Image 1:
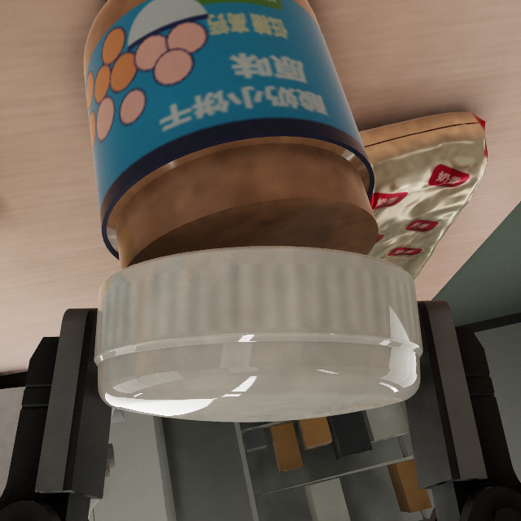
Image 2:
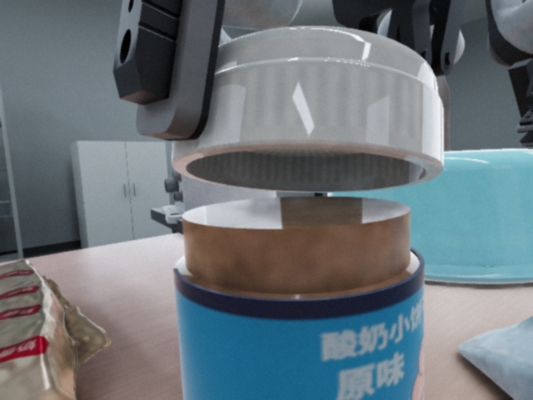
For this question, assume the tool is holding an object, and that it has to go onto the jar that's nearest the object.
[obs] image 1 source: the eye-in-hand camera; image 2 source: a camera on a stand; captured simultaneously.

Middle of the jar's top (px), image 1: [253, 267]
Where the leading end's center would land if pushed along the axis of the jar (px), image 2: [302, 207]
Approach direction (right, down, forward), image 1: [-0.22, -0.89, 0.39]
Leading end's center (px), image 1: [257, 296]

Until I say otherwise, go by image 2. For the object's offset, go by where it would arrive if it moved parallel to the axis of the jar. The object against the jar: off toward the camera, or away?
toward the camera

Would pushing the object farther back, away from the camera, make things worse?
No
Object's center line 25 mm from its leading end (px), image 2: [303, 91]
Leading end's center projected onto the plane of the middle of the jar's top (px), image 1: [249, 263]
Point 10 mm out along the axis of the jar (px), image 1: [262, 306]
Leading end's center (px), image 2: [301, 177]

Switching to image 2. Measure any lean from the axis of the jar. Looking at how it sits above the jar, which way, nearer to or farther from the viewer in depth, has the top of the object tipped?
Away from the viewer

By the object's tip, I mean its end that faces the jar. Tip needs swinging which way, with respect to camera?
Away from the camera.
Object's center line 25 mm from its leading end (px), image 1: [260, 409]
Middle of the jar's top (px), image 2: [292, 207]
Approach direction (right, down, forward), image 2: [0.04, 0.99, 0.11]

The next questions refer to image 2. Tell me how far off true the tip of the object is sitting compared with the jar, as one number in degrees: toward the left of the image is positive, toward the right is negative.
4°

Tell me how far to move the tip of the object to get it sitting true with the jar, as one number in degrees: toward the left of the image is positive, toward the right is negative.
-4°
